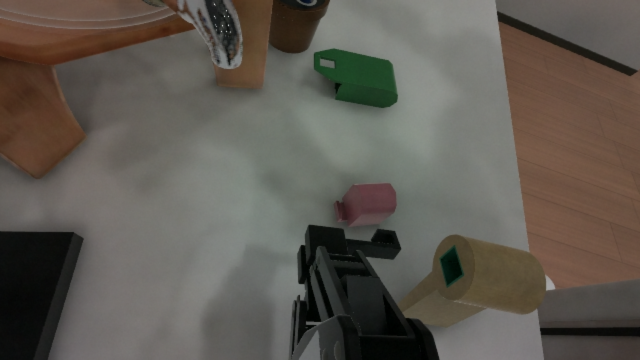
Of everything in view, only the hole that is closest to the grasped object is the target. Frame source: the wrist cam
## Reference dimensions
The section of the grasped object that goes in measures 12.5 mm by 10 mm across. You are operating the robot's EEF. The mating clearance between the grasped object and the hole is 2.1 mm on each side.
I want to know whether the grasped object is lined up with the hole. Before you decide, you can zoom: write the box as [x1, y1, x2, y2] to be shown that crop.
[300, 140, 520, 360]
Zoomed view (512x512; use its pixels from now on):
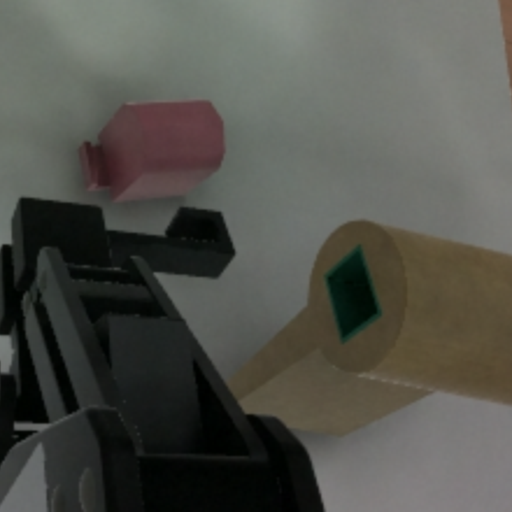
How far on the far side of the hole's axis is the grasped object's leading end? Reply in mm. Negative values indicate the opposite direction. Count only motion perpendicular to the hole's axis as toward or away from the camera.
-2
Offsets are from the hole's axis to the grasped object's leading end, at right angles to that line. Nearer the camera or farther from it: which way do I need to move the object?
Farther from it.
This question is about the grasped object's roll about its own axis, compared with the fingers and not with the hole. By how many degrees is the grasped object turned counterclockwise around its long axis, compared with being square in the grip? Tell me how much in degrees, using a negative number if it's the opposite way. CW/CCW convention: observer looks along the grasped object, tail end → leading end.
-0.2
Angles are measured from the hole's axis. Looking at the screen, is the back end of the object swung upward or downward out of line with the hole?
downward
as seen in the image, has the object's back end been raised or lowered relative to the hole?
it's been lowered.
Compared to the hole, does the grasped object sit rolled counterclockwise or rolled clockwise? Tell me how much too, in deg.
5.7 degrees counterclockwise
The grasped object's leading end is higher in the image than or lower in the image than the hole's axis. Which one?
higher
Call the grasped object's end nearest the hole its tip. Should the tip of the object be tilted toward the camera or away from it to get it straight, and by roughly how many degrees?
Toward the camera, 4.2°
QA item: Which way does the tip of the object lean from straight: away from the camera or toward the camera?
The tip leans 4.2° away from the camera.
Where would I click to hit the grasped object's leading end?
(220, 244)
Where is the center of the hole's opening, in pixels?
(351, 293)
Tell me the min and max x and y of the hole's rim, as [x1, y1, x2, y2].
[326, 249, 378, 338]
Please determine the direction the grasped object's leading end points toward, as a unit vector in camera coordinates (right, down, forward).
[0.96, 0.16, 0.24]
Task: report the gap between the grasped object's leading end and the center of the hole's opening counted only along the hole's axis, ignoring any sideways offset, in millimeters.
37
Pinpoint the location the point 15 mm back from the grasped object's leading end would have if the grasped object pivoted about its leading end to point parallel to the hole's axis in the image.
(160, 231)
